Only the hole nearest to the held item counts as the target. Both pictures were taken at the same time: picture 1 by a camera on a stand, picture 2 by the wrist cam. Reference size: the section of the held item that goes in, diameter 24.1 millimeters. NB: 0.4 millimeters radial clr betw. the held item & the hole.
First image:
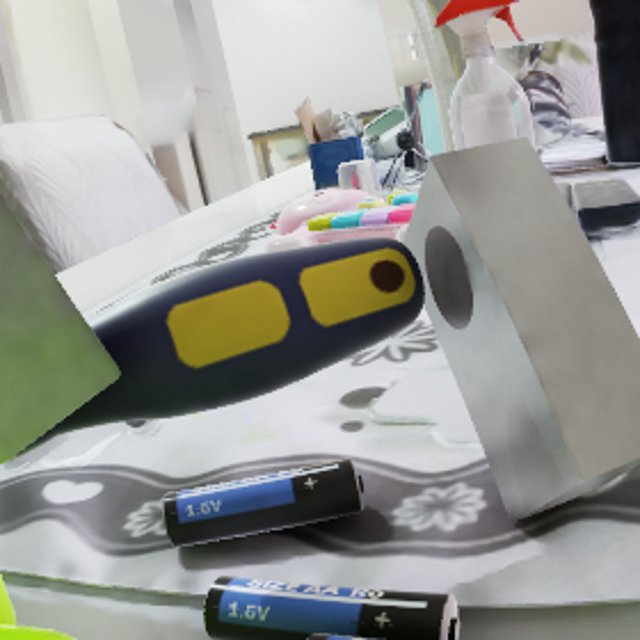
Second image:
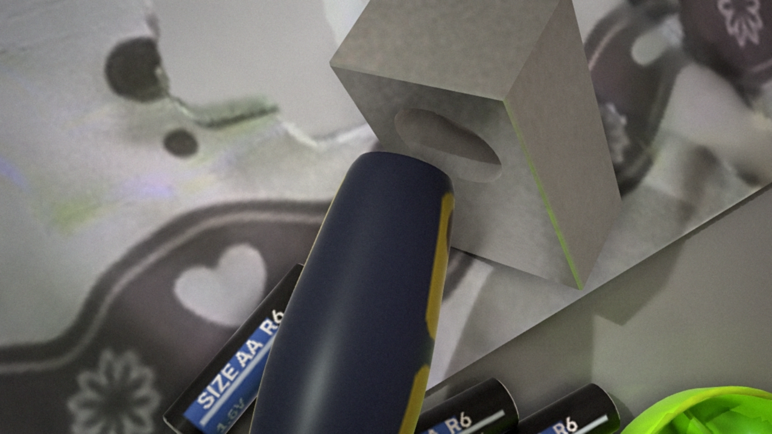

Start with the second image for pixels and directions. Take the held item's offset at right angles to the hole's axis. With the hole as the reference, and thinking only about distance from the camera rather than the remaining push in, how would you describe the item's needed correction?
Further from the camera

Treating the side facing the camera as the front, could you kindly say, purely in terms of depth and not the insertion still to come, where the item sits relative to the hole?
In front of it

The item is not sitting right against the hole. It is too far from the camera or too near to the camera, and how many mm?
Too near to the camera, by 1.6 mm.

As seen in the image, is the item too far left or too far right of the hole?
Too far left

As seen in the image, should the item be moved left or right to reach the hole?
Right

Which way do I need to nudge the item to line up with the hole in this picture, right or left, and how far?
Right, 5.0 mm

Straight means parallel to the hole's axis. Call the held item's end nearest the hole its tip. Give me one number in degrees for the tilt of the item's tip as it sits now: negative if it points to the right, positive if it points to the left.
+14°

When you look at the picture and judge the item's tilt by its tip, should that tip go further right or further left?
The tip should go further right.
